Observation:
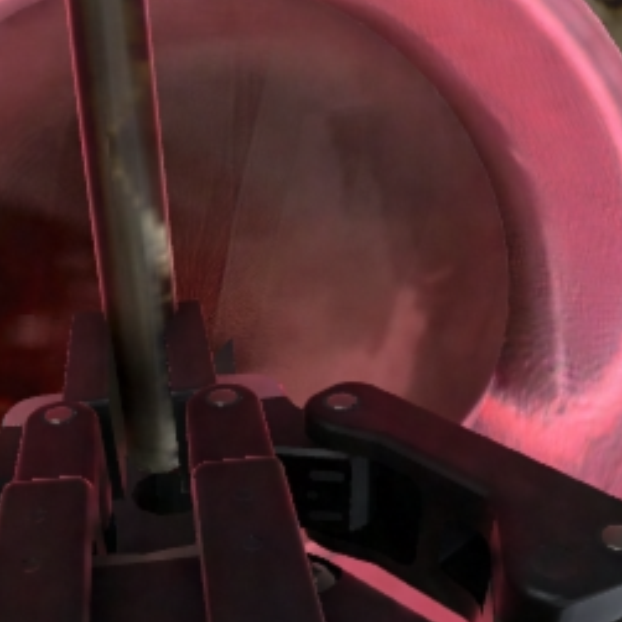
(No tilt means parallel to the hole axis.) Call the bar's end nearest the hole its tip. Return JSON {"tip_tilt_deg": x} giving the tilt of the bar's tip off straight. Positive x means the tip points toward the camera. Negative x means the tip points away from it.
{"tip_tilt_deg": 3}

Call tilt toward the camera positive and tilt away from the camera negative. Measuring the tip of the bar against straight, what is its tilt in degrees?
+3°

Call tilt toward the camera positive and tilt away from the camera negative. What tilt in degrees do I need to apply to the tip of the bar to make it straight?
-3°

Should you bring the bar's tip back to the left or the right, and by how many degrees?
The left, 2°

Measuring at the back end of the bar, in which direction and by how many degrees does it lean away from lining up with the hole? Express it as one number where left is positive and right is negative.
+2°

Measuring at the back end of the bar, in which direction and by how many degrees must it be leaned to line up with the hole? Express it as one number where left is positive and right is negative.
-2°

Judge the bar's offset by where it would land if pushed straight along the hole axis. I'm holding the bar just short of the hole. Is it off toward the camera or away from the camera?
It's off away from the camera.

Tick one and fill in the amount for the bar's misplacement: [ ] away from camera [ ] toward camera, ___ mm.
Away from camera, 1.5 mm

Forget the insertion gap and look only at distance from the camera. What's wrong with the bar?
Too far from the camera.

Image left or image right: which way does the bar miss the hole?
Image left

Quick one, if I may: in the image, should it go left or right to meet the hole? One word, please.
right
